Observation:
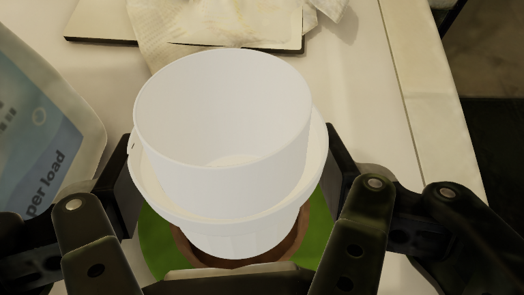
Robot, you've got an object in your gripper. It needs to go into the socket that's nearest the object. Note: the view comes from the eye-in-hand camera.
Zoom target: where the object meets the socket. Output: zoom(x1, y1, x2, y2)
zoom(100, 35, 360, 295)
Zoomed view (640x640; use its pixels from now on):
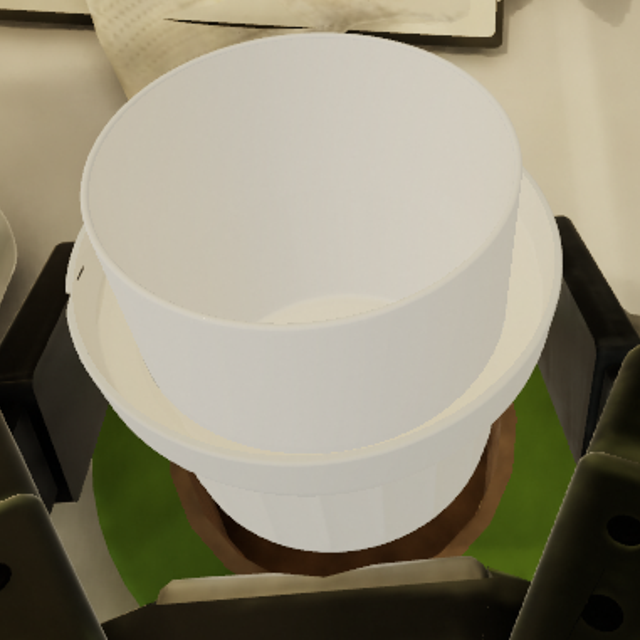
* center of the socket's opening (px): (343, 419)
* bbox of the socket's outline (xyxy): [184, 280, 499, 587]
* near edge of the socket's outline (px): (374, 584)
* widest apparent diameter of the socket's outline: 319 px
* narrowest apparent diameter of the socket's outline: 305 px
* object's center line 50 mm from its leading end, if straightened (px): (319, 296)
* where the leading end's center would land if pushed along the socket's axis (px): (342, 419)
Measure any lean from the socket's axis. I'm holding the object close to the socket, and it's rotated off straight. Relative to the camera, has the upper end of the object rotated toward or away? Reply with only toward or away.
away
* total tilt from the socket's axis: 13°
